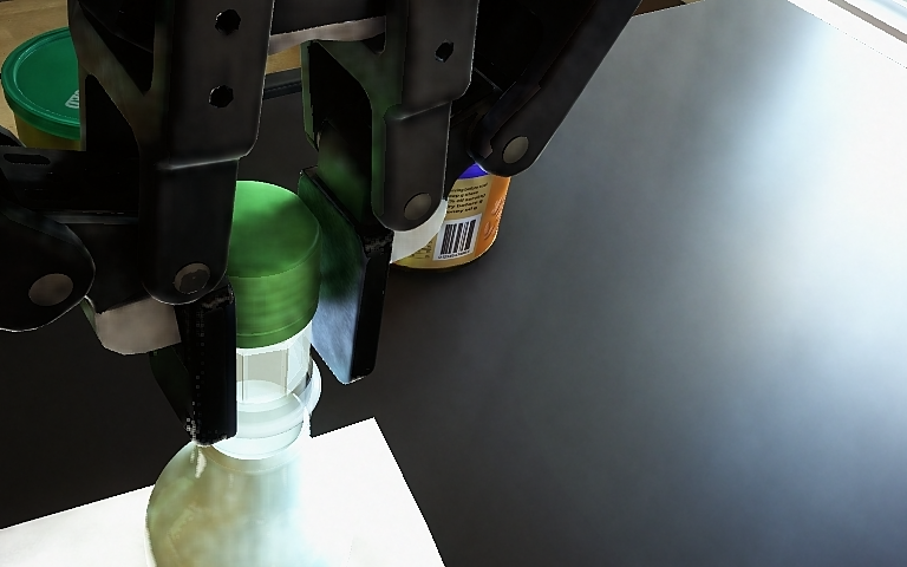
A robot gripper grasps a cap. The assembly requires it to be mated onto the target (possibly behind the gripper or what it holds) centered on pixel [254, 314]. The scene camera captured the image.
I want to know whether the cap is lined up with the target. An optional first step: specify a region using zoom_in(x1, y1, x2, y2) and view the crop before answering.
zoom_in(130, 160, 360, 390)
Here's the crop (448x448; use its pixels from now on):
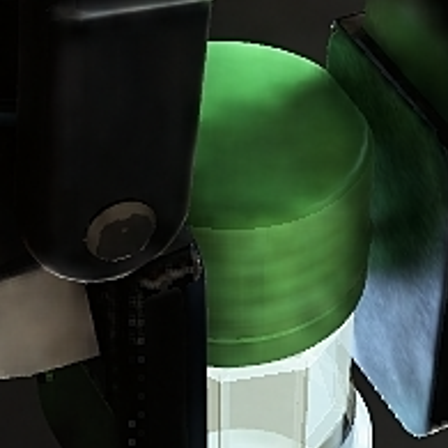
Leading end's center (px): [227, 265]
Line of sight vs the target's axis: 44.4 degrees
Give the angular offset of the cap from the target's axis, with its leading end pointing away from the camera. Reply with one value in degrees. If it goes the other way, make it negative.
0.8
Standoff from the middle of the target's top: 2.9 mm
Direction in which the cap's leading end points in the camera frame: [-0.17, 0.71, 0.68]
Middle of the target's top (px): [243, 300]
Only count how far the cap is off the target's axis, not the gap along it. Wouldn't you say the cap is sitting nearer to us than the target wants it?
No
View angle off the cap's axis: 44.7 degrees
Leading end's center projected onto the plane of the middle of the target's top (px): [227, 287]
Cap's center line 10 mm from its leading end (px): [229, 186]
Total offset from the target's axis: 2.3 mm
